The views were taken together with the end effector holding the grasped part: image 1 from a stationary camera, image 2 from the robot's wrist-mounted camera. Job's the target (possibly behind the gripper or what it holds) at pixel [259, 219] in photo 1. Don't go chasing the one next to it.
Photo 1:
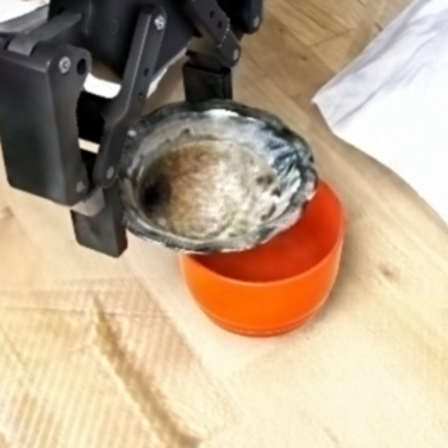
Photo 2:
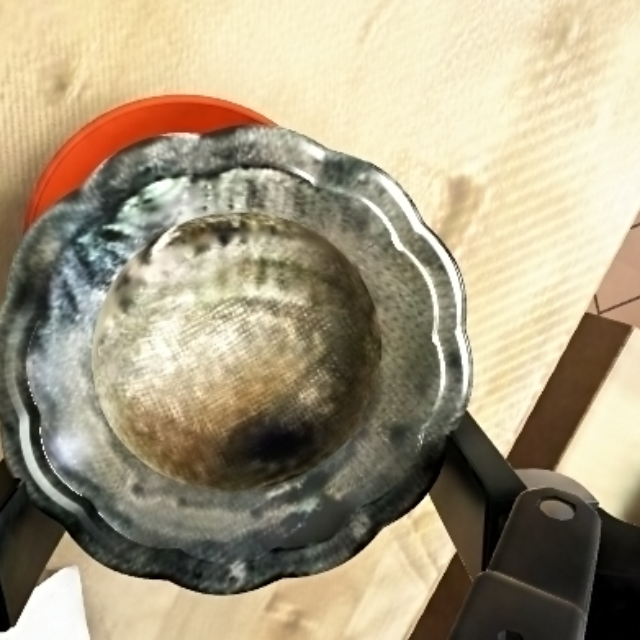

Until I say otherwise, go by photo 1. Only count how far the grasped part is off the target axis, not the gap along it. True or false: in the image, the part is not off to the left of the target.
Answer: False
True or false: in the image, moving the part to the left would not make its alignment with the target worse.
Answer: False
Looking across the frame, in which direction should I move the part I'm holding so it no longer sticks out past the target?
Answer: To the right.
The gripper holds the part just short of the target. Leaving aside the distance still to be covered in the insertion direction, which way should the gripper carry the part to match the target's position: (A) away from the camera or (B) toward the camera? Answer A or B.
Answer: B
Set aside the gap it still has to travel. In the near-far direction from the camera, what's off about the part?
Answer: It's too far from the camera.
